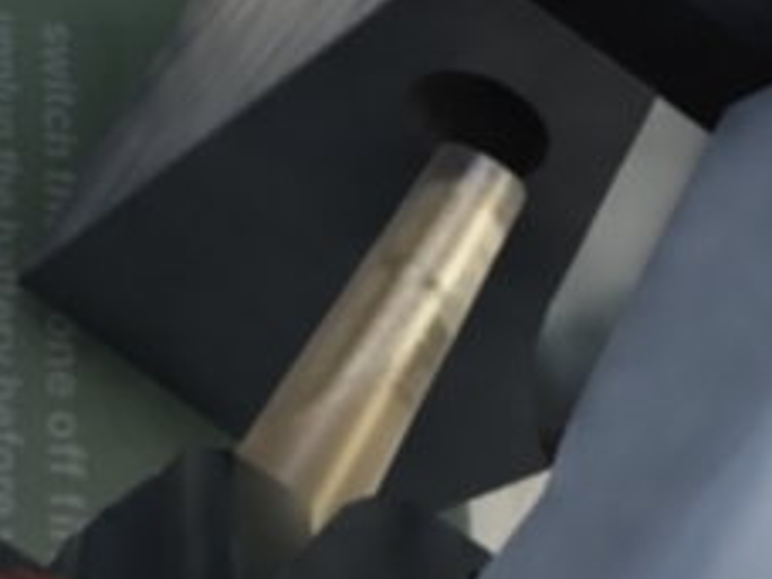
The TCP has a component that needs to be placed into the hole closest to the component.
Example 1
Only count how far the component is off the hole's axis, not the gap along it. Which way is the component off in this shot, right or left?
It's off to the right.
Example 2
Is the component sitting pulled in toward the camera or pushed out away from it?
Pushed out away from the camera, 2.1 mm.
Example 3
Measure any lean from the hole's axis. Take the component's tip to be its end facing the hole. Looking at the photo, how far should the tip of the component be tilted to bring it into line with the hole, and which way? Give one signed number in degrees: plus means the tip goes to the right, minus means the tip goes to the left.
-5°
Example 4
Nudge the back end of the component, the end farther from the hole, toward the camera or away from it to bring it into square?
Toward the camera
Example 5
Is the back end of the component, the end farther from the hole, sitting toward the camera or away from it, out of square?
Away from it
